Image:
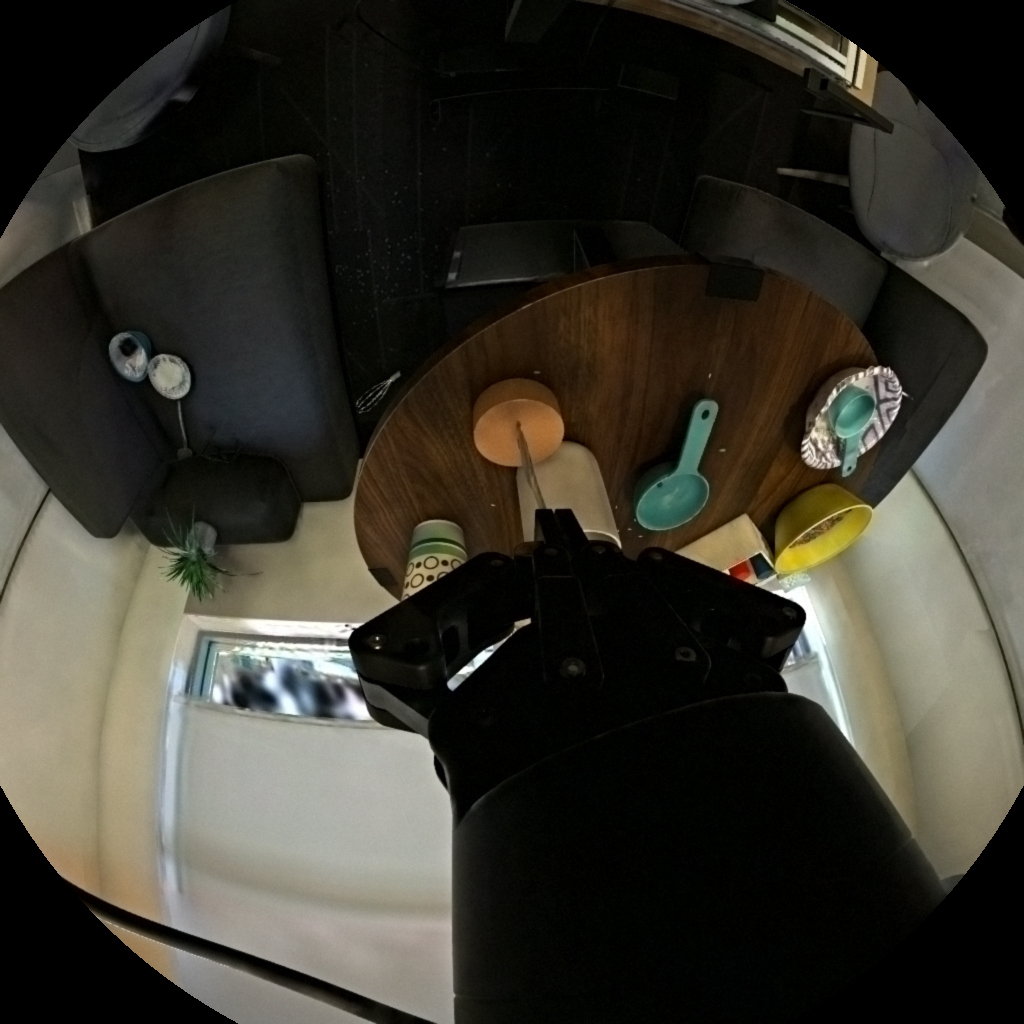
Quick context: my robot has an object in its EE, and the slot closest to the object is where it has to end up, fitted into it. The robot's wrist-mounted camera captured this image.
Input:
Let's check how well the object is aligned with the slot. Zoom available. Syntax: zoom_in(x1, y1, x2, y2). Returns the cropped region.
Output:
zoom_in(420, 280, 700, 560)
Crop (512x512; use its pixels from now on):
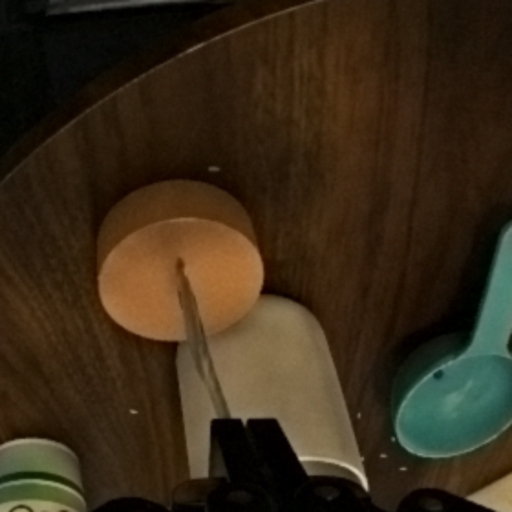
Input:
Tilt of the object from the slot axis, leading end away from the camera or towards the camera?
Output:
away
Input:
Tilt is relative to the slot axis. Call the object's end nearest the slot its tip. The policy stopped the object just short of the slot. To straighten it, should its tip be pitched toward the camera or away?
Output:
Its tip should be pitched toward the camera.
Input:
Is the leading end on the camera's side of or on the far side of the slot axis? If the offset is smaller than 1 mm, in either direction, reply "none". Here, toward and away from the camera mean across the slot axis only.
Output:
camera's side
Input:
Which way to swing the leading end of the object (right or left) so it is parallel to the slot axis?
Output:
right
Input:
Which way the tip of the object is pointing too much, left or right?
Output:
It points too much to the left.
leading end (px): [185, 305]
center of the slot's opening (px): [181, 285]
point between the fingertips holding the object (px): [241, 455]
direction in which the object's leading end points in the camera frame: [-0.09, -0.48, 0.87]
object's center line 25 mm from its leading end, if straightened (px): [193, 354]
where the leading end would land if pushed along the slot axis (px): [176, 245]
